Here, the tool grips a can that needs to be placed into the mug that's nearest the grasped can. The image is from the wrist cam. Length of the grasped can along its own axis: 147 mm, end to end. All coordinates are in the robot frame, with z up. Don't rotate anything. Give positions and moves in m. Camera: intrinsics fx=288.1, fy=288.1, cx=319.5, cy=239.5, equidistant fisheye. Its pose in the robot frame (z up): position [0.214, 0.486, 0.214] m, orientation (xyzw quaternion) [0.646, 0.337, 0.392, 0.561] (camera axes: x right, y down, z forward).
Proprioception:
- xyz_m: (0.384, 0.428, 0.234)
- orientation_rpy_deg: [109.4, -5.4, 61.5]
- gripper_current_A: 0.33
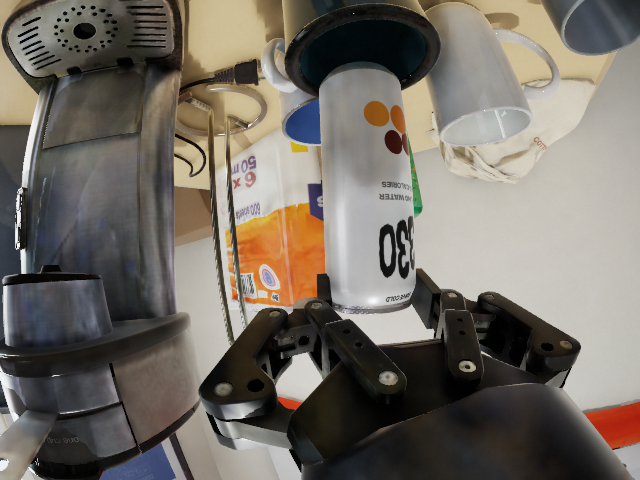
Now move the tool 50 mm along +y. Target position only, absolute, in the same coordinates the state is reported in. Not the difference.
(0.384, 0.478, 0.234)
